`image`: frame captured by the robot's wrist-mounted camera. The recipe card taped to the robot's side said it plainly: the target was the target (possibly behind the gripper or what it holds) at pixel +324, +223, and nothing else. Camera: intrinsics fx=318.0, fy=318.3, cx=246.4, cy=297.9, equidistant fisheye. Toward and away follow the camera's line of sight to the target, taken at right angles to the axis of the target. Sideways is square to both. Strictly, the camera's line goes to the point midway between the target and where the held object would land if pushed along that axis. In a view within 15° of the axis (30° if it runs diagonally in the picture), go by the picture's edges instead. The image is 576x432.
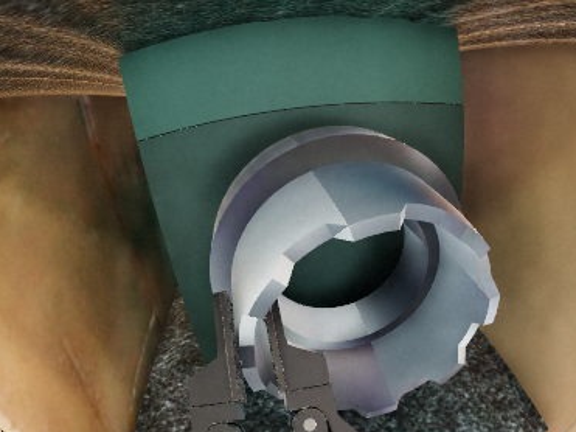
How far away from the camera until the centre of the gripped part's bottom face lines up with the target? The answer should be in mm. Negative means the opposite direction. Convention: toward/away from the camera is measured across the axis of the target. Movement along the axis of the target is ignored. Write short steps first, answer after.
Leading end at x=336, y=249, target at x=324, y=223
Gap along the axis ≈ 16.8 mm
Pushed straight on, it lands at x=328, y=236
Its miss has a component of 13.2 px further from the camera
Scale that way ≈ 1.72 px/mm
Offset = 13.2 / 1.72 = 7.7 mm
=> -7.7
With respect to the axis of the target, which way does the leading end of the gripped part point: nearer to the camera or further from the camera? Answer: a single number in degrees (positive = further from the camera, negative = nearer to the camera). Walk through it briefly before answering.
Leading end at x=336, y=249
50 mm back along its center line: x=370, y=317
If it were straight, that would be at x=369, y=309
The difference has a component of 7.9 px further from the camera
At about 2.05 px/mm, that's 7.9 / 2.05 = 3.9 mm
Its rear end leans asin(3.9 / 50) = 4° that way, so its leading end points nearer to the camera
=> -4
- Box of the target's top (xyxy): [115, 25, 456, 382]
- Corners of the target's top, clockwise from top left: x=115, y=52, x=456, y=25, x=435, y=347, x=211, y=382
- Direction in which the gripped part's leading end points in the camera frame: [-0.03, -0.61, 0.79]
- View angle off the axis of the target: 24°
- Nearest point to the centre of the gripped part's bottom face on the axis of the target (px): x=332, y=235
